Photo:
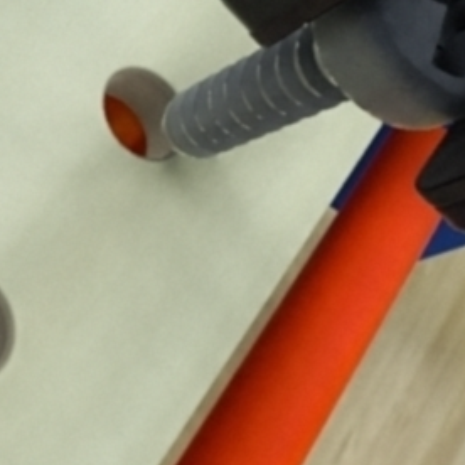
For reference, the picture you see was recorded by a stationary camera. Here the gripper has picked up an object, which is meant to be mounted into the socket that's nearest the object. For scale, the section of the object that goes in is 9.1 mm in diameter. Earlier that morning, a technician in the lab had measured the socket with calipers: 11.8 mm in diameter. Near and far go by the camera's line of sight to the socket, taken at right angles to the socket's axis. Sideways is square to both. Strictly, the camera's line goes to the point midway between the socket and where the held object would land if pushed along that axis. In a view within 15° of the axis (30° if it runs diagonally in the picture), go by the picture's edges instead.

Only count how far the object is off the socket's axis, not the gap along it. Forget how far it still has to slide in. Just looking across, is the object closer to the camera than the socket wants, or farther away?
farther away
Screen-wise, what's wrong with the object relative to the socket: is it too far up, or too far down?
It's too far down on the screen.
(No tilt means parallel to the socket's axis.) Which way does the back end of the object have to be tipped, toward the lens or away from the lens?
Away from the lens
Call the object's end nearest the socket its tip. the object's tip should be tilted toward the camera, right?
yes
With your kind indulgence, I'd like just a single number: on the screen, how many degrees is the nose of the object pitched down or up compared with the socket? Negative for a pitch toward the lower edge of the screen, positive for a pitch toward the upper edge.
+2°
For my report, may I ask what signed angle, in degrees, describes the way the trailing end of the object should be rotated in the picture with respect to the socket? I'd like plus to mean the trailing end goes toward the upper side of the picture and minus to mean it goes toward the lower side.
+2°
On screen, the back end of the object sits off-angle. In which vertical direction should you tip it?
Up
